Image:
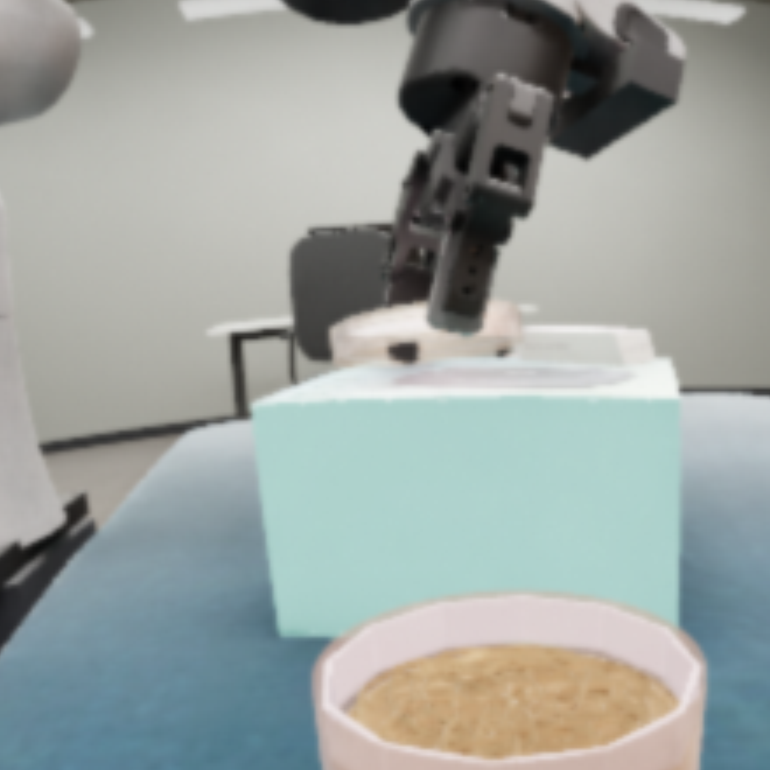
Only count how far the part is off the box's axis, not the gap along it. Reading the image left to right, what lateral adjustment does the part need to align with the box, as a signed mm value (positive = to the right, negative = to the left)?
+28.0 mm
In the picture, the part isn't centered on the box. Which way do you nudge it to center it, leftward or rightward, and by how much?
Rightward, 28.0 mm
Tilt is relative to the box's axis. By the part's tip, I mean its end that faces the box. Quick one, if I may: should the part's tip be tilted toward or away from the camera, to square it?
Away
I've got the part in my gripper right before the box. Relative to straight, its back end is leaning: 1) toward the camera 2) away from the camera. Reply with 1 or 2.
2
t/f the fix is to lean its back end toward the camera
true
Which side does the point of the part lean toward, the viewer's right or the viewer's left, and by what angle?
The viewer's right, 4°
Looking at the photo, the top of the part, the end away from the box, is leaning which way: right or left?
left
